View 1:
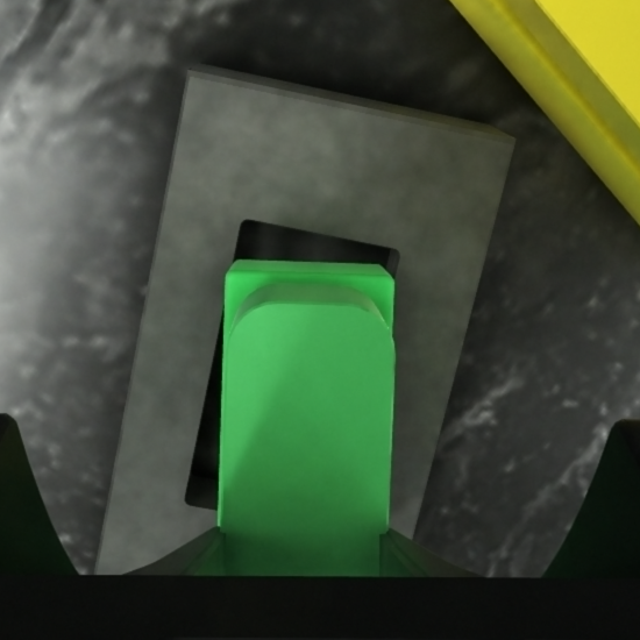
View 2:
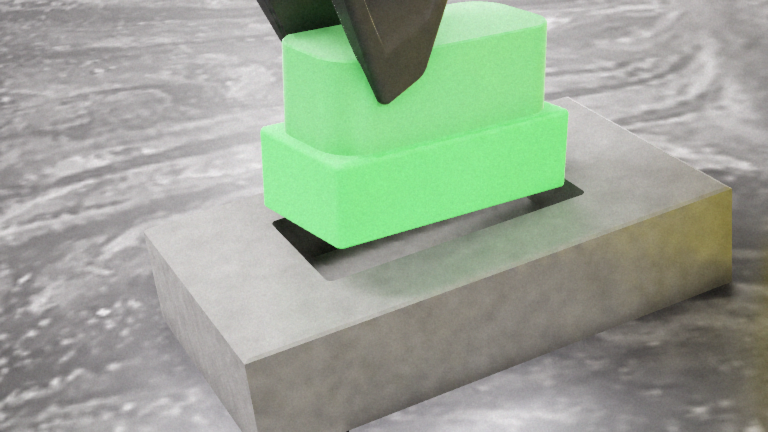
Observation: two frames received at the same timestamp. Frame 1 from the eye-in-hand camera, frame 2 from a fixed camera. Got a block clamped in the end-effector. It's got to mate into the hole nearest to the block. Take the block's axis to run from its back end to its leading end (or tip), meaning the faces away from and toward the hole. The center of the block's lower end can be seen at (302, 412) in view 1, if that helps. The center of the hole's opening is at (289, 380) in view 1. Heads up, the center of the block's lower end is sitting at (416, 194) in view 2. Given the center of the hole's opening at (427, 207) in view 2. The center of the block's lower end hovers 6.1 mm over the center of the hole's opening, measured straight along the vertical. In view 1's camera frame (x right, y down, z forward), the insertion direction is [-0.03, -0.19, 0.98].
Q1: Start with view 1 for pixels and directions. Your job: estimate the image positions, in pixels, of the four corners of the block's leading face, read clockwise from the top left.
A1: (232, 259), (384, 264), (372, 563), (222, 559)

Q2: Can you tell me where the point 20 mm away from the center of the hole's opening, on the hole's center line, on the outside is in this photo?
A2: (290, 422)

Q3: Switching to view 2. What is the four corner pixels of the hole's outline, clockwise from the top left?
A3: (269, 222), (511, 143), (586, 193), (328, 282)

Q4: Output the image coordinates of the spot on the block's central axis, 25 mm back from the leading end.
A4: (417, 89)

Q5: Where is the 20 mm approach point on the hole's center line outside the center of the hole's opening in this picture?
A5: (418, 129)

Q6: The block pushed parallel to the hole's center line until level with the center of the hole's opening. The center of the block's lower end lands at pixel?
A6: (419, 218)

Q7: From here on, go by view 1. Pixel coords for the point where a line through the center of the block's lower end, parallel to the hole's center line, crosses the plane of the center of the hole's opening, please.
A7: (302, 400)

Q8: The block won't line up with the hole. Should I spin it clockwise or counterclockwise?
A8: Spin it 10° clockwise.

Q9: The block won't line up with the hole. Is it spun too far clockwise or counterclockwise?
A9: It's spun 10° too far counterclockwise.

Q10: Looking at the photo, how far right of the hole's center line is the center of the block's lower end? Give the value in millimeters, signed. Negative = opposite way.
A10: 3

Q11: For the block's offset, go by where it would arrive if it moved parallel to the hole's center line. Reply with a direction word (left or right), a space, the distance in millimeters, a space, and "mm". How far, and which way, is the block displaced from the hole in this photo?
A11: right 3 mm

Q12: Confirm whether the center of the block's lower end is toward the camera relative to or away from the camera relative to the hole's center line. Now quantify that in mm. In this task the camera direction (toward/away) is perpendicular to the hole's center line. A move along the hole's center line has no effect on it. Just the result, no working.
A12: away, 5 mm

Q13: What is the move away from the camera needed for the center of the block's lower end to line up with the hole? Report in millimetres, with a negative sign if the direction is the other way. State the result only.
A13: -5

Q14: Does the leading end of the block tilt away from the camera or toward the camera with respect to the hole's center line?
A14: away

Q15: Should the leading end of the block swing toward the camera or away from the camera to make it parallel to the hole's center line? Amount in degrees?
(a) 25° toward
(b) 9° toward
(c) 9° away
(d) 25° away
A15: b

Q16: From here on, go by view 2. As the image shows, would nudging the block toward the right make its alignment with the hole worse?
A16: No
